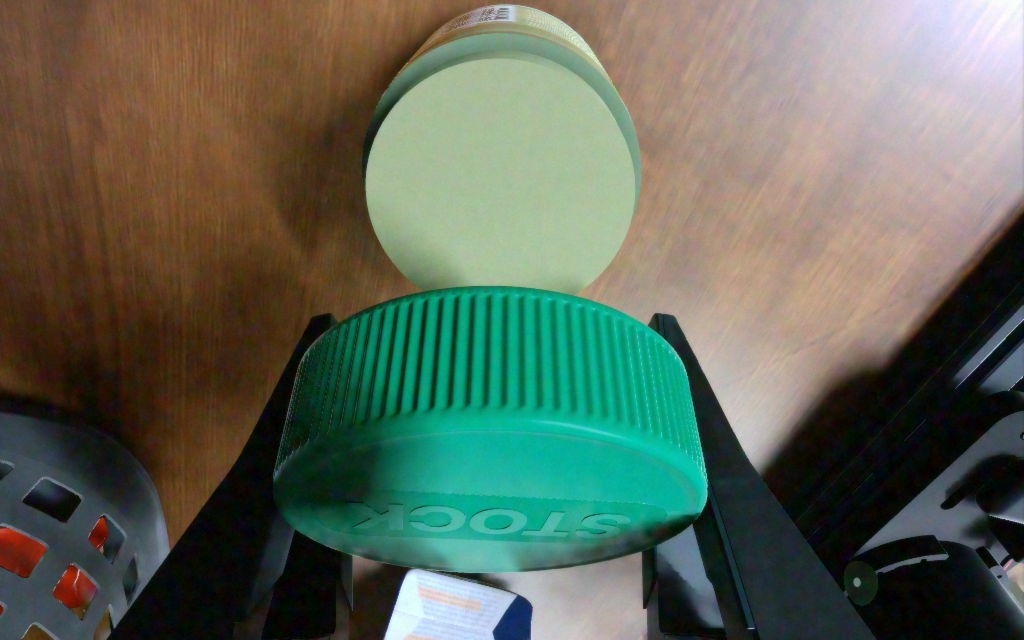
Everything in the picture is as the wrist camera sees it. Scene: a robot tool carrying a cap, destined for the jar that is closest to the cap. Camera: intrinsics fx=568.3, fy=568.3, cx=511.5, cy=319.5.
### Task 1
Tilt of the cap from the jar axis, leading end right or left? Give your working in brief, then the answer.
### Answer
Leading end at [493, 408]
20 mm back along its center line: [492, 521]
If it were straight, that would be at [488, 500]
The difference has a component of 5.0 px right
At about 6.54 px/mm, that's 5.0 / 6.54 = 0.8 mm
Its rear end leans asin(0.8 / 20) = 2° that way, so its leading end points left
Answer: left

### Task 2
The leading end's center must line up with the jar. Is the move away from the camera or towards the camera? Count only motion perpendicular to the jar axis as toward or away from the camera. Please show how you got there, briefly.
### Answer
Leading end at [493, 408], jar at [500, 203]
Gap along the axis ≈ 44.0 mm
Pushed straight on, it lands at [500, 283]
Its miss has a component of 79.5 px away from the camera
Scale that way ≈ 3.88 px/mm
Offset = 79.5 / 3.88 = 20.5 mm
Answer: towards

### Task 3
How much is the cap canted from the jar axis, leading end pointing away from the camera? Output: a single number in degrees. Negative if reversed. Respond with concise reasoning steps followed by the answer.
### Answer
If it were straight, the cap would be seen about 43° from end-on
It's seen about 61° from end-on
Its rear end leans 61 - 43 = 18° away from the camera, so its leading end points towards the camera
Answer: -18

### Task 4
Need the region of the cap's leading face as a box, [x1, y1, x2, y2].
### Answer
[297, 284, 686, 480]

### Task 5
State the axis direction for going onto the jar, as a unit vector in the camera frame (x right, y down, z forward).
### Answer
[0.01, -0.56, 0.83]

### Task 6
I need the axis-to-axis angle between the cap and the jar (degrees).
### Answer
19 deg
